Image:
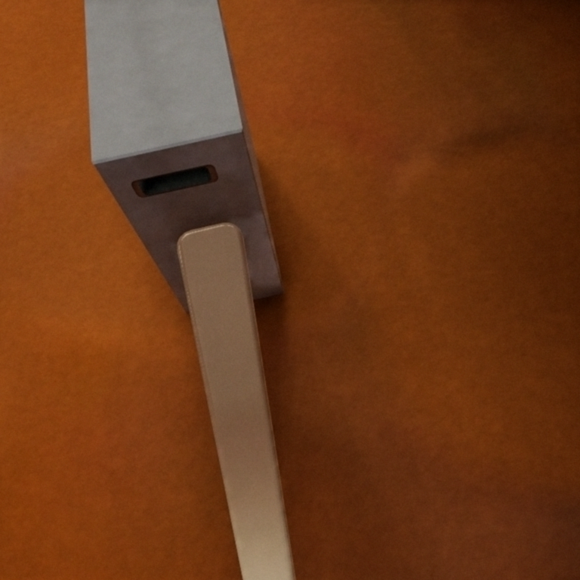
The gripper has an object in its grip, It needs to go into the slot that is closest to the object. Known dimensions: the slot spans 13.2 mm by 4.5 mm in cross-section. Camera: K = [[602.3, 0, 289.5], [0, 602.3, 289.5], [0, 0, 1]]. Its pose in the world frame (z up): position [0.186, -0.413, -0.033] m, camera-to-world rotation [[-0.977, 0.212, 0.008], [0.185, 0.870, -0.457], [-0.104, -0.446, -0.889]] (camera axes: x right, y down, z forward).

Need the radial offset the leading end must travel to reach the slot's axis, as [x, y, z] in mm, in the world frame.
[4.6, 0.0, 0.9]
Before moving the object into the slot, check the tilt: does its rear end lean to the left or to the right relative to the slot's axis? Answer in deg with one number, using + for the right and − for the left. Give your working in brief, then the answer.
Leading end at (207, 229)
50 mm back along its center line: (259, 521)
If it were straight, that would be at (251, 521)
The difference has a component of 8.7 px to the right
At about 7.02 px/mm, that's 8.7 / 7.02 = 1.2 mm
Its rear end leans asin(1.2 / 50) = 1° that way, so its leading end points to the left
Answer: 1
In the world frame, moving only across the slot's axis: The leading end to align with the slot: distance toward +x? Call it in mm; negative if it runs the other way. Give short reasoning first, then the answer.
Move to the right ≈ -4.7 mm, along [-0.99, 0.00, -0.17]
Move further from the camera ≈ -0.2 mm, along [0.17, 0.00, -0.99]
x: -4.7 × -0.99 + -0.2 × 0.17 = 4.6 mm
Answer: 4.6
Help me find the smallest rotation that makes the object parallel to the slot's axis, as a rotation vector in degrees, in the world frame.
[4, 0, -1]
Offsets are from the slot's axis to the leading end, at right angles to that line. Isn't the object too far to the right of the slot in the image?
Yes
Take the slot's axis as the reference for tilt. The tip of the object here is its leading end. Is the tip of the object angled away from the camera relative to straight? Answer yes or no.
no
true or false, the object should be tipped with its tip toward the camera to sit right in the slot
false
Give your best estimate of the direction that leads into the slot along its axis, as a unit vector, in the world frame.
[0.00, -1.00, 0.00]
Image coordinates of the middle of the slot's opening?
(175, 181)
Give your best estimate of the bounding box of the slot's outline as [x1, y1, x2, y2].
[136, 166, 212, 196]
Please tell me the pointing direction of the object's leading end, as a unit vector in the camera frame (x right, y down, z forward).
[-0.21, -0.89, 0.40]
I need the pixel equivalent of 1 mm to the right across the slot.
5.4
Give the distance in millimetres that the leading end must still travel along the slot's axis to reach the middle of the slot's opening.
11.4 mm
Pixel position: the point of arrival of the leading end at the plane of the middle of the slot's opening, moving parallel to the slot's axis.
(200, 179)
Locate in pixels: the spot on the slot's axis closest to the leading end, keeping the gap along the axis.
(181, 231)
